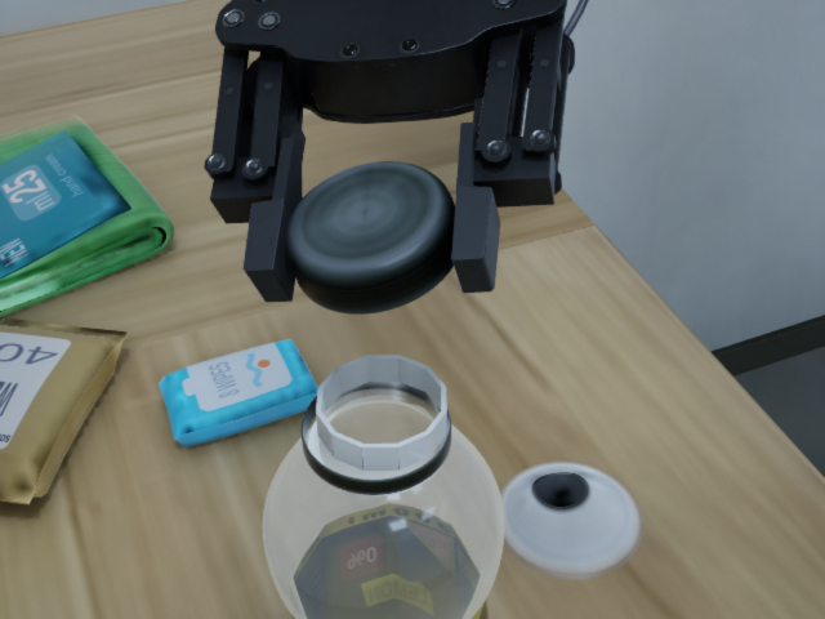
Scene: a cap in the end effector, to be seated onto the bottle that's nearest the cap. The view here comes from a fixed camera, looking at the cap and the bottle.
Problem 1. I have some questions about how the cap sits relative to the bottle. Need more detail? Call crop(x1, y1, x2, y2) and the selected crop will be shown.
crop(180, 170, 540, 530)
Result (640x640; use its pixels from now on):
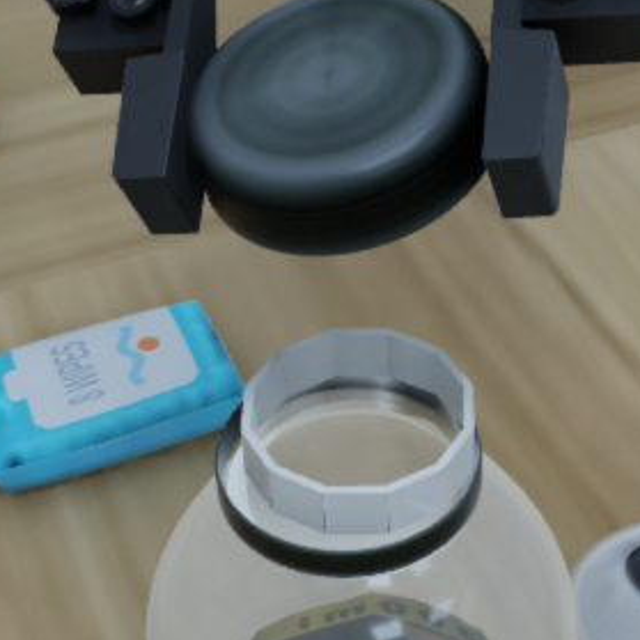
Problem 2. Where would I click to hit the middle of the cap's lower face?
(352, 144)
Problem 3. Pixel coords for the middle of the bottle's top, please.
(357, 407)
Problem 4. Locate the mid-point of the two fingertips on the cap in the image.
(337, 185)
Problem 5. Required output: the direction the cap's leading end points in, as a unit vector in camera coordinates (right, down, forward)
[0.23, 0.67, 0.71]
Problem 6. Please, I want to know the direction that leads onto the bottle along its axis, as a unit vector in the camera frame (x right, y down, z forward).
[0.01, 0.76, 0.65]
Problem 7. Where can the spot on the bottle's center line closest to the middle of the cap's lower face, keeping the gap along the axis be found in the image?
(346, 157)
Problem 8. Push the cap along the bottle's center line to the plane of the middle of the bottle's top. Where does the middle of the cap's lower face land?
(362, 394)
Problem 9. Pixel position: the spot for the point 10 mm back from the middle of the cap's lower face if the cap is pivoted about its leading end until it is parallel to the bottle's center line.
(350, 84)
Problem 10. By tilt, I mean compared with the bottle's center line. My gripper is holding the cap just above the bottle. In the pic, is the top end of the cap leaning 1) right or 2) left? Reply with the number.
2
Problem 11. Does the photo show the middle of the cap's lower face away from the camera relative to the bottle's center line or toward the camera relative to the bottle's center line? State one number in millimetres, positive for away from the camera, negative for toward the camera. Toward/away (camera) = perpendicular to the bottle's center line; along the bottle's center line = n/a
+3
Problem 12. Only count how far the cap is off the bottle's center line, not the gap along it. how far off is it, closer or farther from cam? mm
farther, 3 mm
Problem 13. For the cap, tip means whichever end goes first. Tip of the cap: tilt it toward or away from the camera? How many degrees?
Toward, 5.3°
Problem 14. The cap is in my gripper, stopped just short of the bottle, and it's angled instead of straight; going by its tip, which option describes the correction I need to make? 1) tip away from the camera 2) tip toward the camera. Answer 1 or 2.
2
